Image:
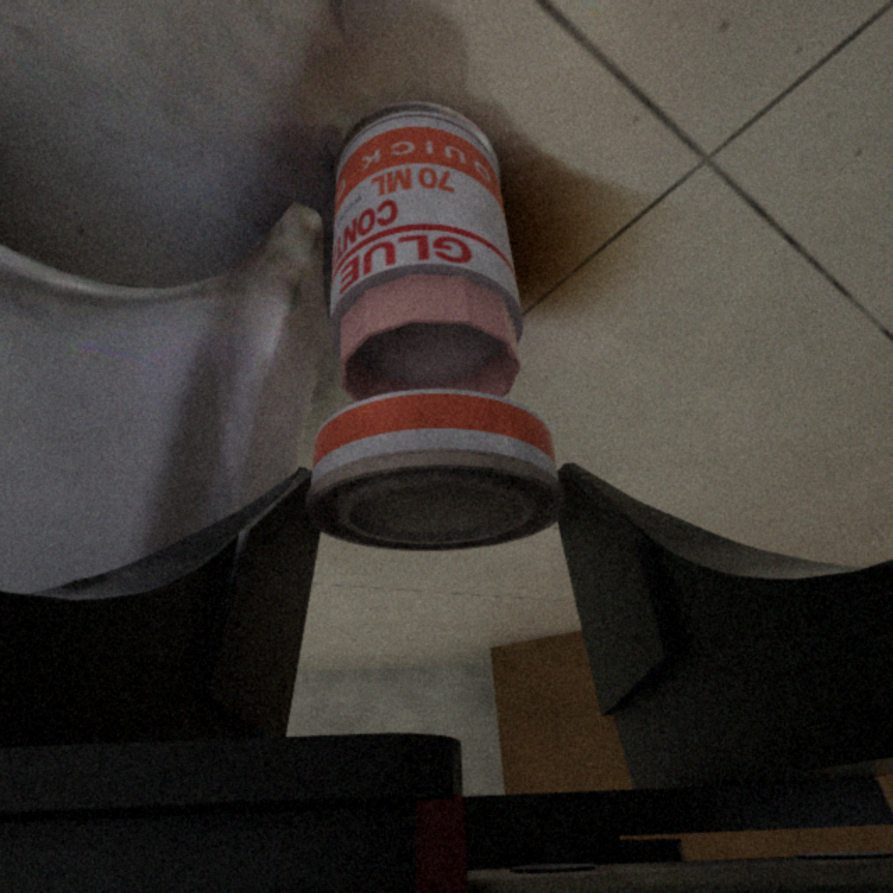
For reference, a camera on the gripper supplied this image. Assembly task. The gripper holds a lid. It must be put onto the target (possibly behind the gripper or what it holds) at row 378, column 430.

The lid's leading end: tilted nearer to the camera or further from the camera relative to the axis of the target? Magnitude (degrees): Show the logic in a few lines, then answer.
If it were straight, the lid would be seen about 64° from end-on
It's seen about 64° from end-on
Its back end leans 64 - 64 = 0°
Final answer: 0°

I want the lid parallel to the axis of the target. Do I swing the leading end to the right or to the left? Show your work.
Leading end at (435, 452)
20 mm back along its center line: (437, 517)
If it were straight, that would be at (439, 517)
The difference has a component of 2.4 px to the left
At about 3.65 px/mm, that's 2.4 / 3.65 = 0.7 mm
Its back end leans asin(0.7 / 20) = 2° that way, so its leading end points to the right
Final answer: left

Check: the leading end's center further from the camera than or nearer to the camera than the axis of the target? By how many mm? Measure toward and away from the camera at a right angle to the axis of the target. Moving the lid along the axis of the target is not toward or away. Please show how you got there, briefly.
Leading end at (435, 452), target at (430, 378)
Gap along the axis ≈ 33.5 mm
Pushed straight on, it lands at (429, 358)
Its miss has a component of 20.3 px nearer to the camera
Scale that way ≈ 1.76 px/mm
Offset = 20.3 / 1.76 = 11.5 mm
Final answer: nearer, 11.5 mm
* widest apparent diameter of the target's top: 180 px
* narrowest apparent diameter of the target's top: 102 px
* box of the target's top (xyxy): [339, 319, 519, 421]
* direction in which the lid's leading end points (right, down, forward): [-0.04, -0.90, 0.44]
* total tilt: 2°
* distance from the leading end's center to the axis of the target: 11.5 mm
